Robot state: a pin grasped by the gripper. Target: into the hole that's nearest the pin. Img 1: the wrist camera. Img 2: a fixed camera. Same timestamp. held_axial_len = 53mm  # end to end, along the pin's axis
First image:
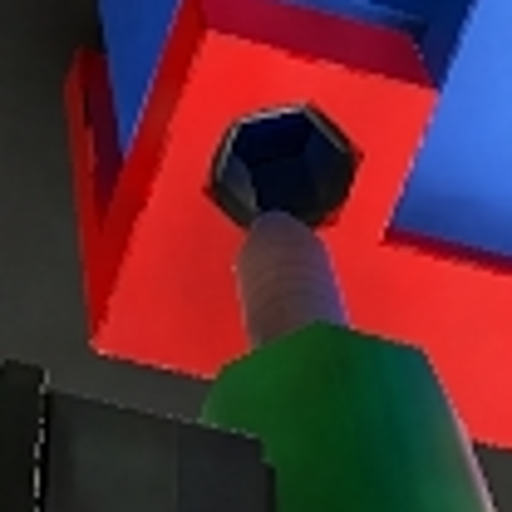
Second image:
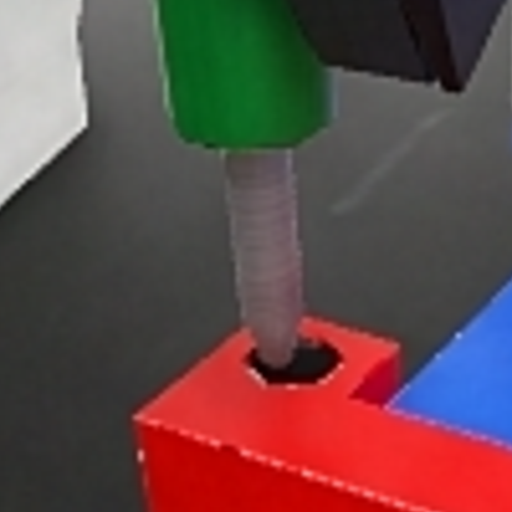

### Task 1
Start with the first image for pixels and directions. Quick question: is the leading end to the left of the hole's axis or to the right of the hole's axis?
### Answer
Left
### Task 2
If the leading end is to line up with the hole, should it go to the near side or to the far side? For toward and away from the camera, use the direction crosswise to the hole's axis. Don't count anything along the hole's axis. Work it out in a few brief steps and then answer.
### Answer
The first image: leading end at (273, 228), hole at (283, 171)
The second image: leading end at (277, 360), hole at (294, 359)
Let g be the gap along the axis, d the offset away from the first image's camera, and s the offset to the right in the first image
s ≈ -1.7 mm
In the first image it looks 3.3 mm out along the axis: 0.46 g + 0.89 d + 0.01 s = 3.3
In the second image it looks -0.1 mm out along the axis: 0.85 g - 0.52 d = -0.1
Solving: g = 1.6 mm, d = 2.9 mm
=> Near side
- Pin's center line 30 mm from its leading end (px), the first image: (338, 499)
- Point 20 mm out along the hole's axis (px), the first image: (332, 331)
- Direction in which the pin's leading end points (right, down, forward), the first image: [-0.06, -0.38, 0.92]
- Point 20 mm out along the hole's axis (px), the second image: (281, 171)
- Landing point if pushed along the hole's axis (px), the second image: (278, 375)
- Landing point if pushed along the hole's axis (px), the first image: (270, 216)
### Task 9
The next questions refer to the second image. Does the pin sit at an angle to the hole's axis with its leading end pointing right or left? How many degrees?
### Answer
Right, 1°
